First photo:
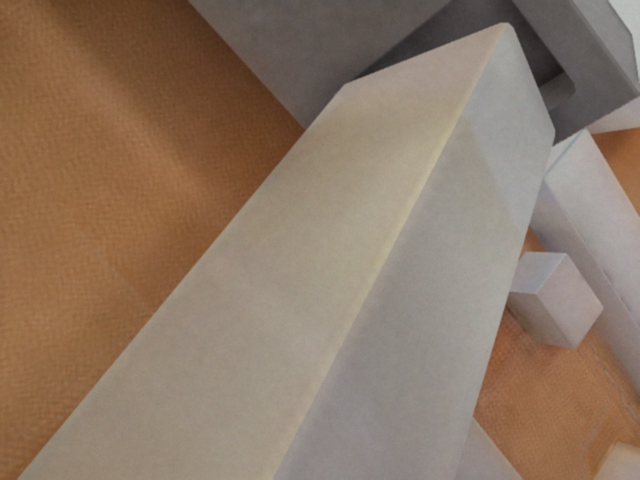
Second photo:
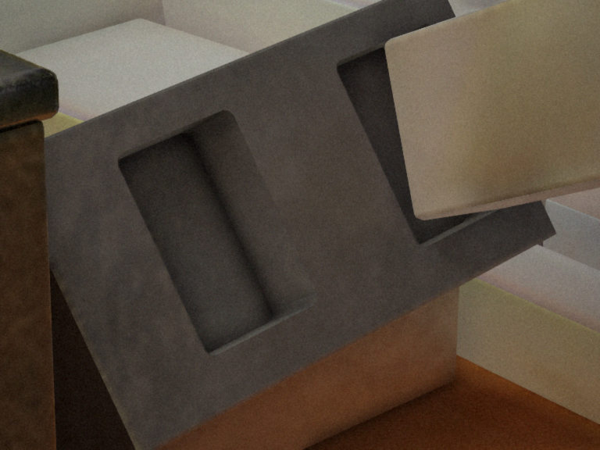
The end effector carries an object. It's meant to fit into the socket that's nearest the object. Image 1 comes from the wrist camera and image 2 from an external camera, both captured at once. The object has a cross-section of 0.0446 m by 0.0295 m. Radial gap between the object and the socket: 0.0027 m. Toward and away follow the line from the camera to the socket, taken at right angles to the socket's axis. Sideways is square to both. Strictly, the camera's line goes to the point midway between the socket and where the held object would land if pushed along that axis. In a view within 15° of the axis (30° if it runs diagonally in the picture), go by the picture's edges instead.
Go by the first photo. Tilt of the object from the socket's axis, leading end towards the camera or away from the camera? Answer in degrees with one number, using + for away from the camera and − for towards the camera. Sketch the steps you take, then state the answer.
If it were straight, the object would be seen about 26° from end-on
It's seen about 31° from end-on
Its back end leans 31 - 26 = 5° away from the camera, so its leading end points towards the camera
=> -5

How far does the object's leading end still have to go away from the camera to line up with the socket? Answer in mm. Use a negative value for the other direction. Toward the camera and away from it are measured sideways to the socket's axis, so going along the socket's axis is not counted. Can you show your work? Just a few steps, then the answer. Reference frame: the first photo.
The first photo: leading end at (445, 107), socket at (447, 94)
The second photo: leading end at (442, 126), socket at (426, 133)
Let g be the gap along the axis, d the offset away from the first photo's camera, and s the offset to the right in the first photo
s ≈ 0.7 mm
In the first photo it looks 2.8 mm out along the axis: 0.42 g + 0.91 d = 2.8
In the second photo it looks 4.4 mm out along the axis: 0.65 g + 0.41 d + 0.63 s = 4.4
Solving: g = 5.9 mm, d = 0.4 mm
=> -0.4

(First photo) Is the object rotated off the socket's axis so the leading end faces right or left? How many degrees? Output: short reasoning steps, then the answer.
Leading end at (445, 107)
50 mm back along its center line: (377, 229)
If it were straight, that would be at (402, 222)
The difference has a component of 21.3 px left
At about 5.44 px/mm, that's 21.3 / 5.44 = 3.9 mm
Its back end leans asin(3.9 / 50) = 4° that way, so its leading end points right
=> right, 4°

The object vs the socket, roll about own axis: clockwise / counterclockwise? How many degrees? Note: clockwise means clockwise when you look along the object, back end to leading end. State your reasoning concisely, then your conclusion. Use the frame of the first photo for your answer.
Across its leading end, its midline runs from (419, 53) to (469, 158)
Matched to the socket, that would run from (407, 59) to (482, 152)
So it's rolled about 14° clockwise
=> clockwise, 14°

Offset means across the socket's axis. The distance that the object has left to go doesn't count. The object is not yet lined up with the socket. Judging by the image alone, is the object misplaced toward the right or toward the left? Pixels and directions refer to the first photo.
Toward the right

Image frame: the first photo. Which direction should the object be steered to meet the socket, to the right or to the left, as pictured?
It should be steered to the left.
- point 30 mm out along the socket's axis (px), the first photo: (425, 152)
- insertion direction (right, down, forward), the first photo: [0.30, -0.57, 0.77]
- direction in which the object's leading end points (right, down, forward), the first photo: [0.38, -0.59, 0.71]
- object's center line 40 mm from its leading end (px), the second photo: (551, 96)
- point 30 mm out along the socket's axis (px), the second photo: (501, 98)
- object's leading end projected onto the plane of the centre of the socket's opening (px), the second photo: (428, 132)
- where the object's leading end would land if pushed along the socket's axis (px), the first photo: (449, 97)

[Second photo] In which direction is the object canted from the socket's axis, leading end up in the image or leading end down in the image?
up

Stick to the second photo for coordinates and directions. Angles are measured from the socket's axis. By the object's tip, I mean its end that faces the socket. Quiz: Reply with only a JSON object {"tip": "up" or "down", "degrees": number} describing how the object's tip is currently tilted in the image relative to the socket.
{"tip": "up", "degrees": 6}
